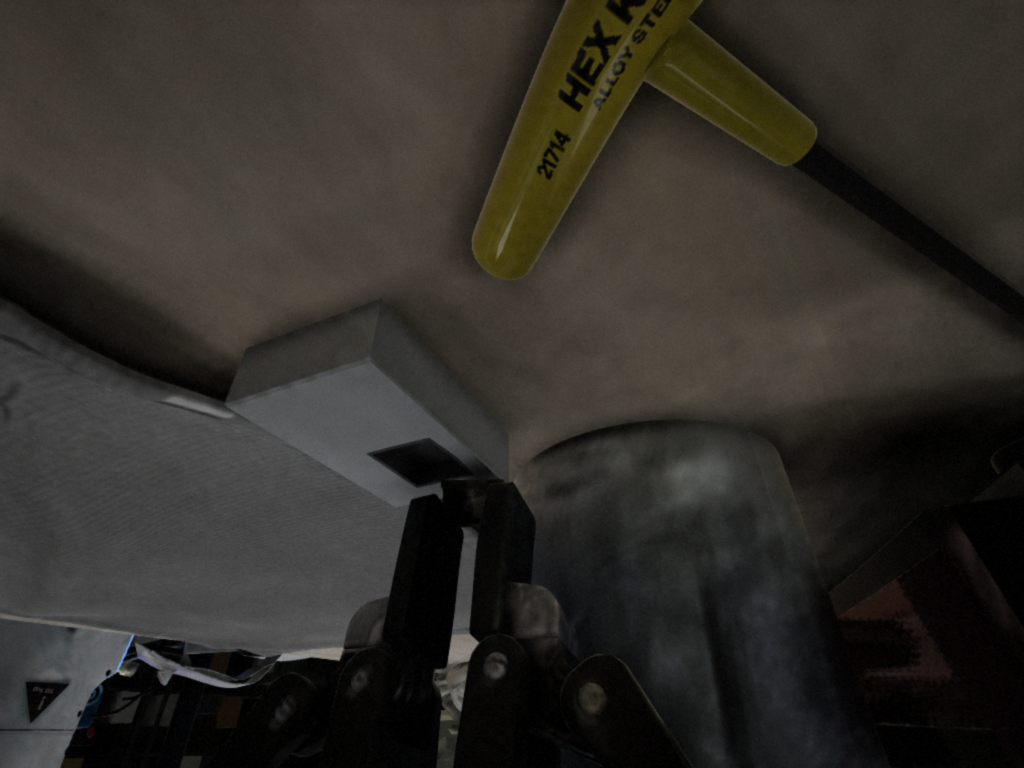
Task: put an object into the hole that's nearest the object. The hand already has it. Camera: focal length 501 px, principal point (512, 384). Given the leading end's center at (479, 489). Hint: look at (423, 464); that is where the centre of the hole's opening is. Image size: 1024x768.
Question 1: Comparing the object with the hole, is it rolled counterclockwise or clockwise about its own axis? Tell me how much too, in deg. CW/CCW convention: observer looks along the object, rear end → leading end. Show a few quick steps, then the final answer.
Across its leading end, its midline runs from (448, 490) to (510, 489)
Matched to the hole, that would run from (452, 492) to (507, 486)
So it's rolled about 19° clockwise
So: Clockwise, 19 degrees
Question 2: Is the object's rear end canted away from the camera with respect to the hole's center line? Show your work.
If it were straight, the object would be seen about 66° from end-on
It's seen about 75° from end-on
Its rear end leans 75 - 66 = 9° away from the camera, so its leading end points toward the camera
So: Yes
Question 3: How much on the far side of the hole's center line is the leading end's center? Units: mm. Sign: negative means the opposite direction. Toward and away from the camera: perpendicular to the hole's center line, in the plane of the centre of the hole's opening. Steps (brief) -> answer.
Leading end at (479, 489), hole at (423, 464)
Gap along the axis ≈ 5.9 mm
Pushed straight in, it lands at (480, 470)
Its miss has a component of 3.1 px away from the camera
Scale that way ≈ 1.57 px/mm
Offset = 3.1 / 1.57 = 2.0 mm
So: 2.0
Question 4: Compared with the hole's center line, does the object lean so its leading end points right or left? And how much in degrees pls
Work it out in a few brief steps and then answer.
Leading end at (479, 489)
10 mm back along its center line: (478, 525)
If it were straight, that would be at (478, 524)
The difference has a component of 0.2 px right
At about 3.7 px/mm, that's 0.2 / 3.7 = 0.1 mm
Its rear end leans asin(0.1 / 10) = 1° that way, so its leading end points left
So: Left, 1 degree
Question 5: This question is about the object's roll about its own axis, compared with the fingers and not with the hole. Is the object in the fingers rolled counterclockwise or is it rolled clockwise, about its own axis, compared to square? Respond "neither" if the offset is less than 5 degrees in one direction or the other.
Clockwise
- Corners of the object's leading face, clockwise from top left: (440, 479), (506, 478), (513, 498), (455, 499)
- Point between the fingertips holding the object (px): (474, 508)
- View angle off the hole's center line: 64 degrees
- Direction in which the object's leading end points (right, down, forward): [0.01, -0.89, 0.45]
